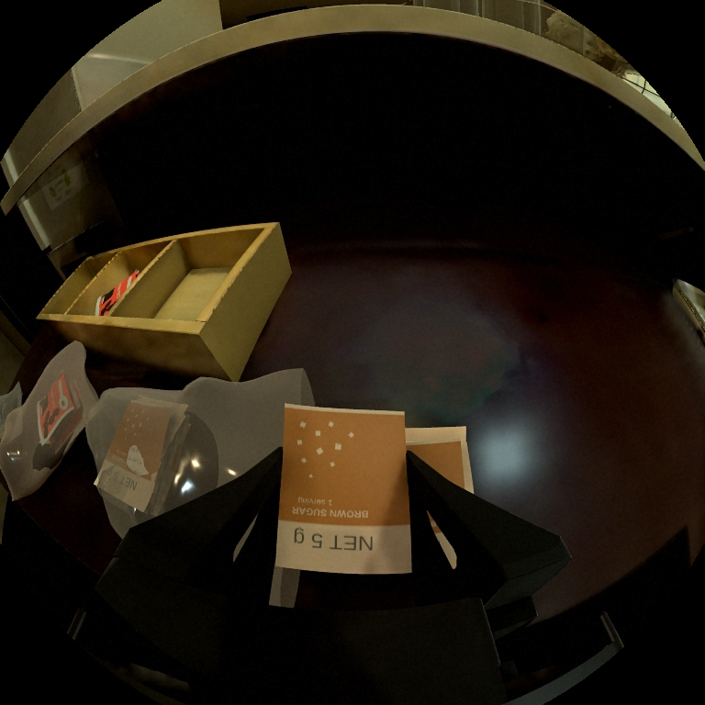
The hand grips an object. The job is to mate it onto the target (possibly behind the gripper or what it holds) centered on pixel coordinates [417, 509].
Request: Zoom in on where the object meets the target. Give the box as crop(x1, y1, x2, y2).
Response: crop(180, 305, 580, 705)
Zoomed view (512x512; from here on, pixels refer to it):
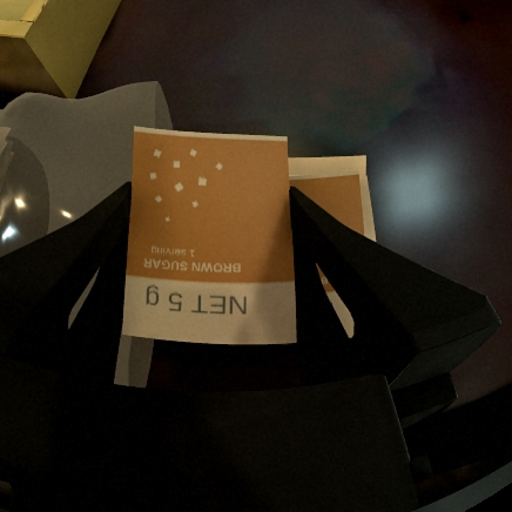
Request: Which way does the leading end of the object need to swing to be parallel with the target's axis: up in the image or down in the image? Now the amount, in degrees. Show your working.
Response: Leading end at x=220, y=237
10 mm back along its center line: x=221, y=234
If it were straight, that would be at x=218, y=232
The difference has a component of 2.2 px down in the image
At about 3.49 px/mm, that's 2.2 / 3.49 = 0.6 mm
Its rear end leans asin(0.6 / 10) = 3° that way, so its leading end points up in the image
=> down, 3°
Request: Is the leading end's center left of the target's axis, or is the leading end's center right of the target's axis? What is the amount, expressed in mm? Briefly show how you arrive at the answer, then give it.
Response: Leading end at x=220, y=237, target at x=303, y=262
Gap along the axis ≈ 21.9 mm
Pushed straight on, it lands at x=224, y=246
Its miss has a component of 78.8 px left
Scale that way ≈ 2.84 px/mm
Offset = 78.8 / 2.84 = 27.7 mm
=> left, 27.7 mm
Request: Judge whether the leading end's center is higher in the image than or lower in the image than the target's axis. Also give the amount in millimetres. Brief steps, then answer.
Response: Leading end at x=220, y=237, target at x=303, y=262
Gap along the axis ≈ 21.9 mm
Pushed straight on, it lands at x=224, y=246
Its miss has a component of 19.5 px up in the image
Scale that way ≈ 2.69 px/mm
Offset = 19.5 / 2.69 = 7.2 mm
=> higher, 7.2 mm
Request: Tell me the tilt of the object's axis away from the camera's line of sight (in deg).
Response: 5°
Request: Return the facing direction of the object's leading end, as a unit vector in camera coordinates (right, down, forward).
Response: [-0.02, 0.56, 0.83]
